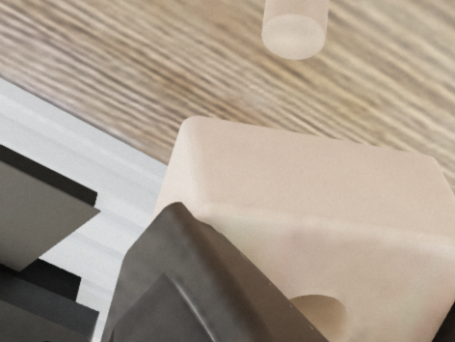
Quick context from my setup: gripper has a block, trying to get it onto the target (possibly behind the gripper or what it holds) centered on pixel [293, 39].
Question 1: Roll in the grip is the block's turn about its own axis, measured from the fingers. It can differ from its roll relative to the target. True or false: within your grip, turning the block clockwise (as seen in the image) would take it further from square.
False
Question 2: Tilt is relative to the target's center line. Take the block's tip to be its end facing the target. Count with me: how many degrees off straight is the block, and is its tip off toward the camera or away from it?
17 degrees, away from the camera.
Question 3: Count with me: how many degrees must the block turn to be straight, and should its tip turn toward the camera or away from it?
17 degrees, toward the camera.
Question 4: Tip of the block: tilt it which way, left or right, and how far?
14° to the right
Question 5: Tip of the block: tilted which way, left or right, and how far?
14° to the left
